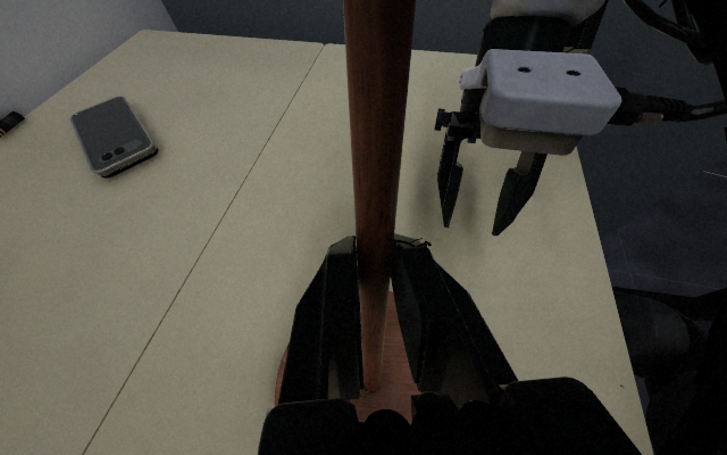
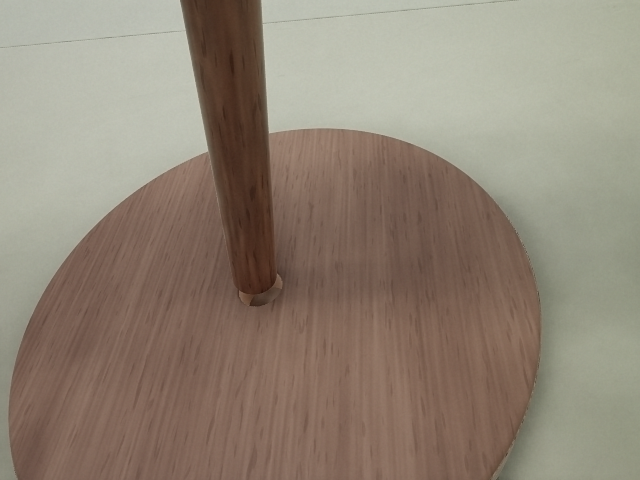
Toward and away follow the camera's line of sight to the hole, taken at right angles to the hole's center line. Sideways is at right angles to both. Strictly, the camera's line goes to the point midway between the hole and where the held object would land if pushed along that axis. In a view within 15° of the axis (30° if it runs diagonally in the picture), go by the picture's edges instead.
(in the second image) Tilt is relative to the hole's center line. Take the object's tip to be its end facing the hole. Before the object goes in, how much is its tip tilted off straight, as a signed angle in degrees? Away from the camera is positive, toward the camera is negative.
+7°

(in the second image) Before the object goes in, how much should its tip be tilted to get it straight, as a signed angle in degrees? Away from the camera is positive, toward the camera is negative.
-7°

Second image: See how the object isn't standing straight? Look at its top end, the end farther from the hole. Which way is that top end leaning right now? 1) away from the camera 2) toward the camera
2

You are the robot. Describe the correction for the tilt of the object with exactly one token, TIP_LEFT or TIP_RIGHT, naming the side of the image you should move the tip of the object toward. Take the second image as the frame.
TIP_RIGHT

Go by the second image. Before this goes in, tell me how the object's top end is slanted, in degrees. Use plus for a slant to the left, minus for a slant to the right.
-11°

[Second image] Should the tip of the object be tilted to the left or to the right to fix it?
The tip should be tilted to the right.

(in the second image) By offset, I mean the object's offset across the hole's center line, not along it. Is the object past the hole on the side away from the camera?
No

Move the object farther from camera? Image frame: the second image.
Yes

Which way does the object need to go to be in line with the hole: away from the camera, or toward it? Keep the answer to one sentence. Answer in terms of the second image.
It needs to go away from the camera.
